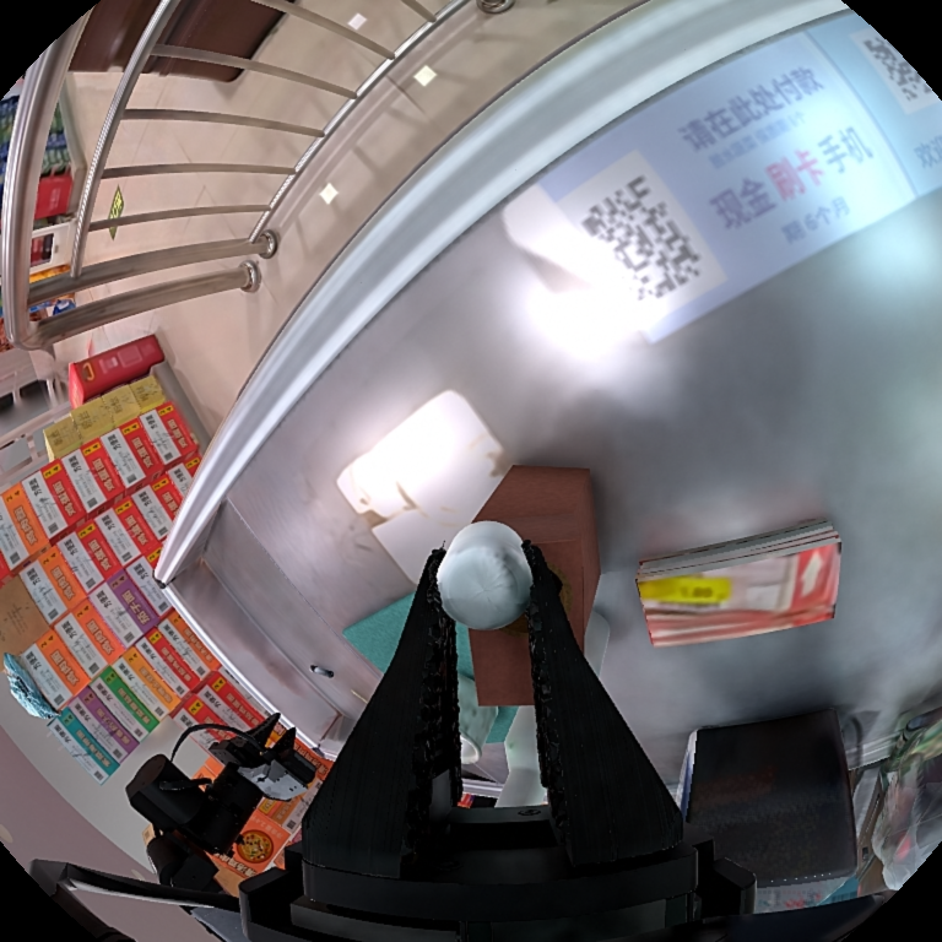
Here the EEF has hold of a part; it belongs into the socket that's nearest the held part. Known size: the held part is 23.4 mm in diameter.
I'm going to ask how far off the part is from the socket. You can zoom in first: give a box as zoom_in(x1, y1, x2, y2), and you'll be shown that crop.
zoom_in(340, 410, 600, 670)
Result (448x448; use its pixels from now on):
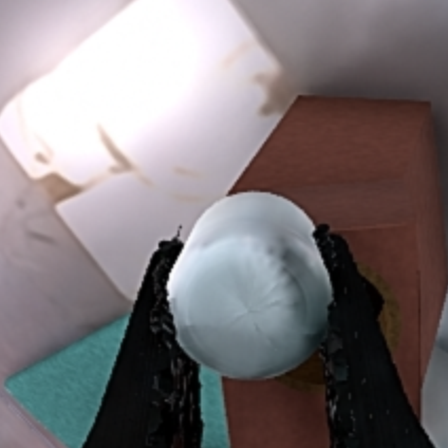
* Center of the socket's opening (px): (322, 326)
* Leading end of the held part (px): (254, 258)
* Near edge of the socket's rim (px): (334, 265)
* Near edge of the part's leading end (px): (264, 192)
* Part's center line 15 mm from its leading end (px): (251, 284)
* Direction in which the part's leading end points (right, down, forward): [0.07, -0.06, 1.00]
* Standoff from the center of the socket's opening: 7 mm
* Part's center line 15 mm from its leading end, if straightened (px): (242, 292)
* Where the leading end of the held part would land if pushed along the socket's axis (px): (259, 244)

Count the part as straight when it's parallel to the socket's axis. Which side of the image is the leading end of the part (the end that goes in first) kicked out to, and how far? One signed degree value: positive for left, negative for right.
4°

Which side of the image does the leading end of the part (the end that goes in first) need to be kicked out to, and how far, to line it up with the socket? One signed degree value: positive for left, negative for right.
-4°

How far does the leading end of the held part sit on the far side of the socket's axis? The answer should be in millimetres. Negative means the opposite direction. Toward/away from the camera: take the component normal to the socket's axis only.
-14

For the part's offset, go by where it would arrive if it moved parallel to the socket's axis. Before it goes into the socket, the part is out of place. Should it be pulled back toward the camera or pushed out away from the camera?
Pushed out

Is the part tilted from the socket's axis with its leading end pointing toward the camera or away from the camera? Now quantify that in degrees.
Away, 6°
